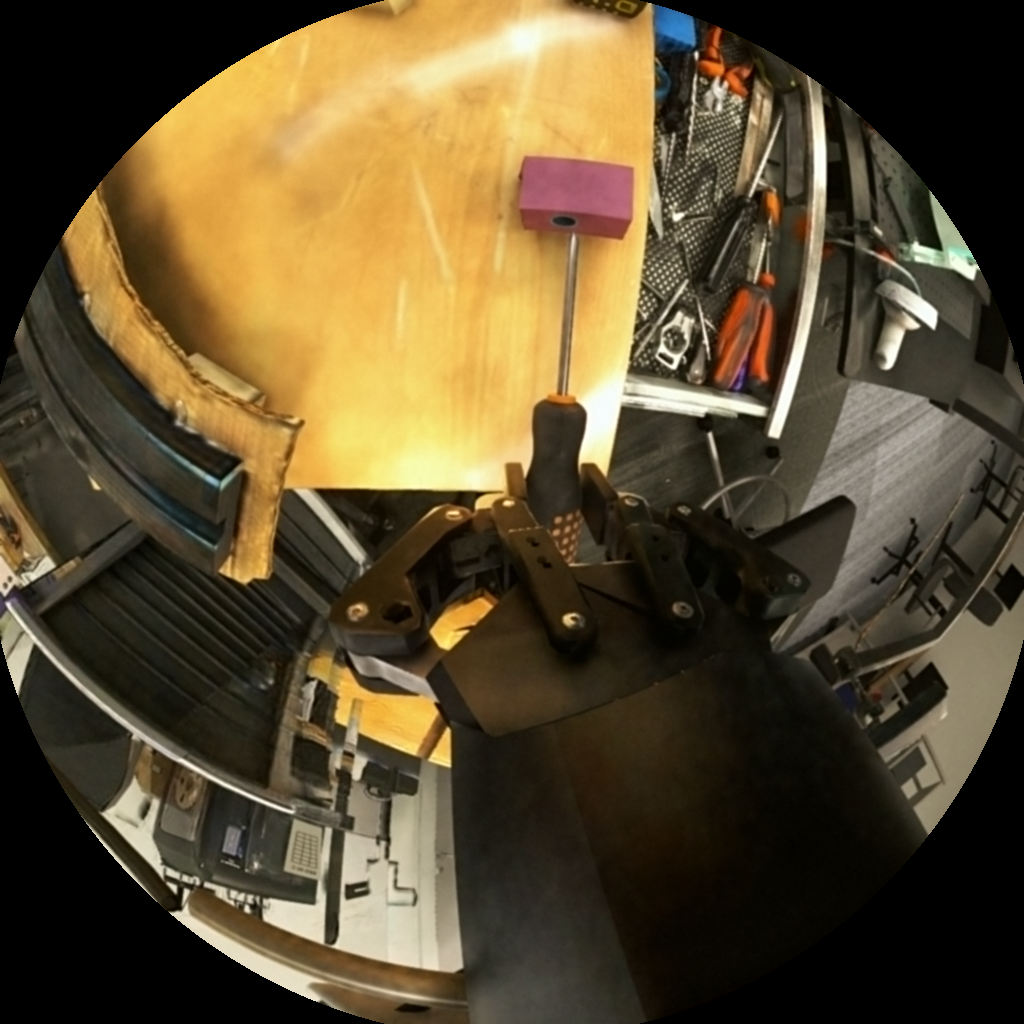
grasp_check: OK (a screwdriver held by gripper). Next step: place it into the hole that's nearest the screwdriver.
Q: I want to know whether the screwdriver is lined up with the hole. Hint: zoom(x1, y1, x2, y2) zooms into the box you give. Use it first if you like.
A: zoom(510, 200, 620, 310)
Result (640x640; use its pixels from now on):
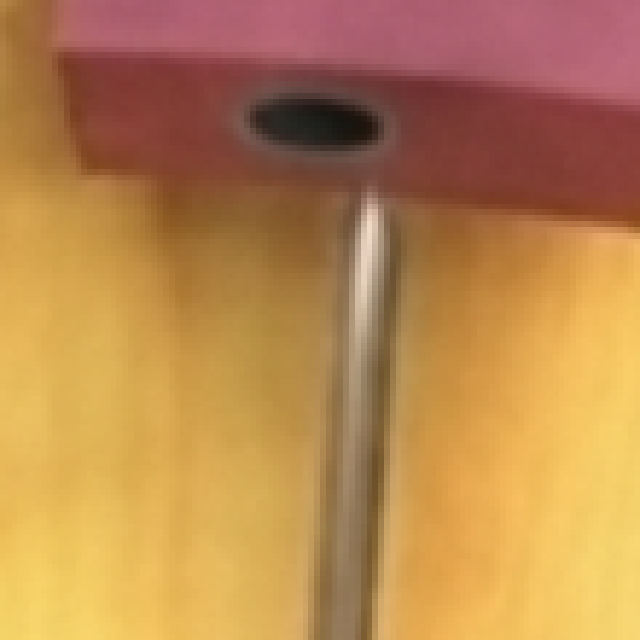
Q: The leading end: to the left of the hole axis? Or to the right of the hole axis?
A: right
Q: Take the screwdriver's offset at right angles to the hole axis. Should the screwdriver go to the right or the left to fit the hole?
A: It should go to the left.
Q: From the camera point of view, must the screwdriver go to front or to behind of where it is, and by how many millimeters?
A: To behind, 3.3 mm
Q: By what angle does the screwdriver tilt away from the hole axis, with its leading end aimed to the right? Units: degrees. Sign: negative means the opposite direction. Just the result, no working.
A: -1
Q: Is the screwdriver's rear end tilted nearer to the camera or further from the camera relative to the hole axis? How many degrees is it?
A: 7° further
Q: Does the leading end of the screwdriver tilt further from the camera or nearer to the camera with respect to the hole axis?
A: nearer
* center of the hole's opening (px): (315, 124)
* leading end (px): (369, 186)
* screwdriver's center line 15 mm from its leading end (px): (357, 382)
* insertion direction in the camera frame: [0.08, -0.93, -0.35]
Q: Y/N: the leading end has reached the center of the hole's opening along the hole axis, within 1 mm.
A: no
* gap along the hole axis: 6.2 mm
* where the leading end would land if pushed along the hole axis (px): (374, 111)
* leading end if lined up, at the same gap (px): (310, 198)
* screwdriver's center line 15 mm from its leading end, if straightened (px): (355, 375)
